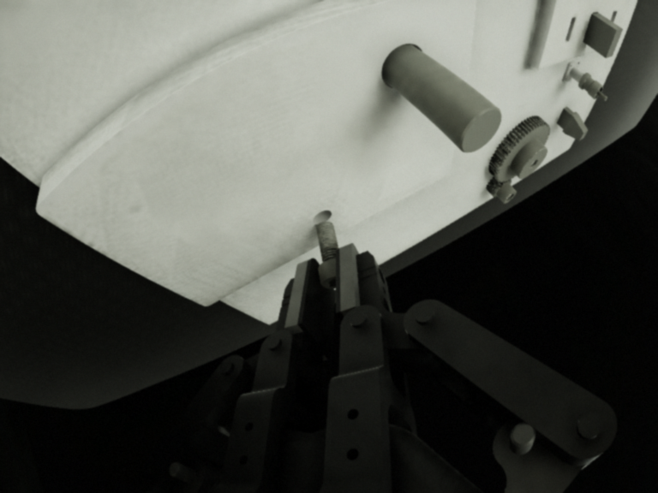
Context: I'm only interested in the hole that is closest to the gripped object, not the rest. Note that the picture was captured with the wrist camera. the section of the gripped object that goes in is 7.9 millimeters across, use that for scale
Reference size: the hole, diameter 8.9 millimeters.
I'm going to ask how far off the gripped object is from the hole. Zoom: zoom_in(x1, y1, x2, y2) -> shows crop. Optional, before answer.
zoom_in(290, 210, 390, 310)
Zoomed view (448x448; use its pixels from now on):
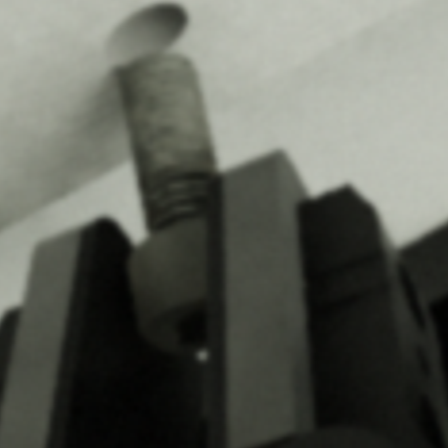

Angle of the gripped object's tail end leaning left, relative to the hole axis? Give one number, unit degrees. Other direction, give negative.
+16

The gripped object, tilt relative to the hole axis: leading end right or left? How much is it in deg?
Right, 16°

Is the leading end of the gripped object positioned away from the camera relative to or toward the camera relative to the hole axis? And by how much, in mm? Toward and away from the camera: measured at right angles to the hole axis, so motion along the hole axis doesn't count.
Away, 3 mm

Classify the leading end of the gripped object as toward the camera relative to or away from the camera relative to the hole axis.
Away

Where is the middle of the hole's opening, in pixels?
(146, 36)

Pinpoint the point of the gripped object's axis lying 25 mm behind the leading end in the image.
(202, 298)

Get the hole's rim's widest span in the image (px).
91 px

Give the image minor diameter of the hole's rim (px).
48 px

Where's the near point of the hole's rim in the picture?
(134, 14)

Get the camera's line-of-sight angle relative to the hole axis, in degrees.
58°

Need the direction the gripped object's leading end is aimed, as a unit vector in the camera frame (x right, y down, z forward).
[-0.17, -0.85, 0.50]

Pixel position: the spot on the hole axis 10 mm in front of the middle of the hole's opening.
(191, 112)

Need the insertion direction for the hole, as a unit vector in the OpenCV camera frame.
[-0.44, -0.78, 0.45]

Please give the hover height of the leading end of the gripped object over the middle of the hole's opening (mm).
3 mm

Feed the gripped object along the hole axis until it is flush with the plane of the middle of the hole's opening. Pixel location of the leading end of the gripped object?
(146, 55)
